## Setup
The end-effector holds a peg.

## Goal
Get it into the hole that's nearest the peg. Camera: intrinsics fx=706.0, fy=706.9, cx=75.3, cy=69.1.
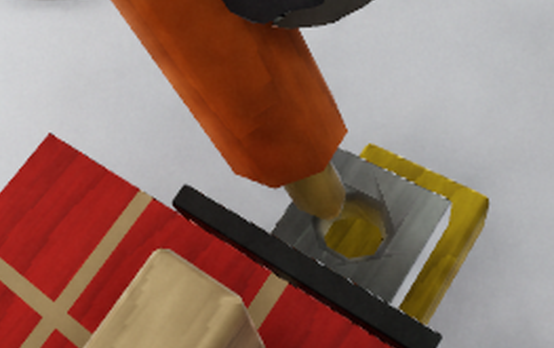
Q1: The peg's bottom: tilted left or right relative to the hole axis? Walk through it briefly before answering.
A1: Bottom at (329, 209)
30 mm back along its center line: (235, 54)
If it were straight, that would be at (309, 77)
The difference has a component of 73.7 px left
At about 10.65 px/mm, that's 73.7 / 10.65 = 6.9 mm
Its top leans asin(6.9 / 30) = 13° that way, so its bottom points right
Answer: right
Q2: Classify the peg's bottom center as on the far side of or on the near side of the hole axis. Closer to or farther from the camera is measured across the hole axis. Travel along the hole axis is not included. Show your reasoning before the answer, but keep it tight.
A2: Bottom at (329, 209), hole at (352, 225)
Gap along the axis ≈ 1.2 mm
Pushed straight in, it lands at (329, 213)
Its miss has a component of 13.1 px to the far side
Scale that way ≈ 7.56 px/mm
Offset = 13.1 / 7.56 = 1.7 mm
Answer: far side
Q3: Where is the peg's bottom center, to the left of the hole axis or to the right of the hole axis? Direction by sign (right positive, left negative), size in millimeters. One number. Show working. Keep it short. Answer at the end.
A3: Bottom at (329, 209), hole at (352, 225)
Gap along the axis ≈ 1.2 mm
Pushed straight in, it lands at (329, 213)
Its miss has a component of 21.1 px left
Scale that way ≈ 8.47 px/mm
Offset = 21.1 / 8.47 = 2.5 mm
Answer: -2.5
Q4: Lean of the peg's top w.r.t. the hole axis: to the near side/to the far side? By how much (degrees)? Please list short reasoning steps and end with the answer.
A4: Bottom at (329, 209)
30 mm back along its center line: (235, 54)
If it were straight, that would be at (309, 77)
The difference has a component of 37.3 px to the far side
At about 8.43 px/mm, that's 37.3 / 8.43 = 4.4 mm
Its top leans asin(4.4 / 30) = 8° that way, so its bottom points to the near side
Answer: far side, 8 degrees
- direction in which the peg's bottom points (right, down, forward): [0.52, 0.63, 0.57]
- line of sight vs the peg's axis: 35 degrees
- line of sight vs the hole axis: 23 degrees
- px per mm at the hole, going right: 8.6
